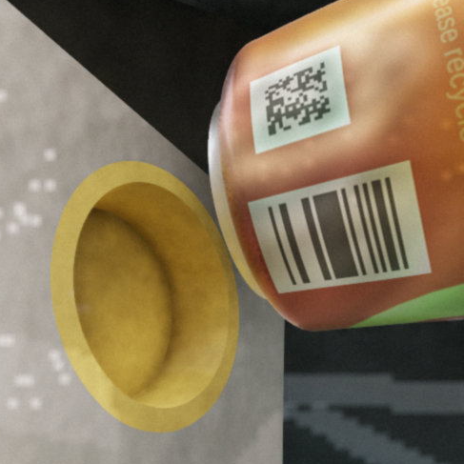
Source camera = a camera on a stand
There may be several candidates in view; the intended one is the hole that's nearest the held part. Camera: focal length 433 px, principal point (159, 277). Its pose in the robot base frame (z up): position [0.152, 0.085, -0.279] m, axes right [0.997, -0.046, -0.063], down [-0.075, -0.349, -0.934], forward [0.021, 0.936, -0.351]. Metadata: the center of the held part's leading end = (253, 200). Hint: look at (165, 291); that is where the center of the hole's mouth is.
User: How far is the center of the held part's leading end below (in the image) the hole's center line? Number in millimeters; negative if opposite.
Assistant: -17.4
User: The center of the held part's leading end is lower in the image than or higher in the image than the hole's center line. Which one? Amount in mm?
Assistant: Higher, 17.4 mm
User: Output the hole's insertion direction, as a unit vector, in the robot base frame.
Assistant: [-0.73, 0.59, -0.35]
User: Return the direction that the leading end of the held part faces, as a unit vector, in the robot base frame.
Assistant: [-0.82, 0.49, -0.28]
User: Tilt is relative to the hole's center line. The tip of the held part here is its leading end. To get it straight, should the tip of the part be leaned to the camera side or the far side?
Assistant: Lean it 8.1° to the far side.
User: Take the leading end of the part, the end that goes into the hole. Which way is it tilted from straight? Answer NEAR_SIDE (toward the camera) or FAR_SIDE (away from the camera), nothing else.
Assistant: NEAR_SIDE
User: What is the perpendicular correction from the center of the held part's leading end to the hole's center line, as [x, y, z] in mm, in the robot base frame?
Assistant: [3.0, -5.8, -16.1]
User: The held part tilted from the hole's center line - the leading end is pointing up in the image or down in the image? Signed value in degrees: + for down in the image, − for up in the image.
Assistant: -2.9
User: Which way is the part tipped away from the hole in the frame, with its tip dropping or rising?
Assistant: rising
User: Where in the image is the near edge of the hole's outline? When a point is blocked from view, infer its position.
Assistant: (79, 321)
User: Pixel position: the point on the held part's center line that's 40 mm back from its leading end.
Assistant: (447, 149)
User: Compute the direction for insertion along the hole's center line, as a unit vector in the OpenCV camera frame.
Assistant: [-0.73, 0.18, 0.66]
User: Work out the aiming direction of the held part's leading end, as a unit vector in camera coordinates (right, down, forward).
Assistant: [-0.83, 0.15, 0.54]
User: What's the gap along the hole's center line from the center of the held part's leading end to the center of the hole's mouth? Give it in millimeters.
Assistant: 34.7 mm
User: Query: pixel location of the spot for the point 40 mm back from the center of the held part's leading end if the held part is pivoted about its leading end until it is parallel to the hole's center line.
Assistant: (444, 136)
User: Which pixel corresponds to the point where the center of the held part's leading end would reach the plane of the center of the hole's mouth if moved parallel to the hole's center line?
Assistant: (151, 234)
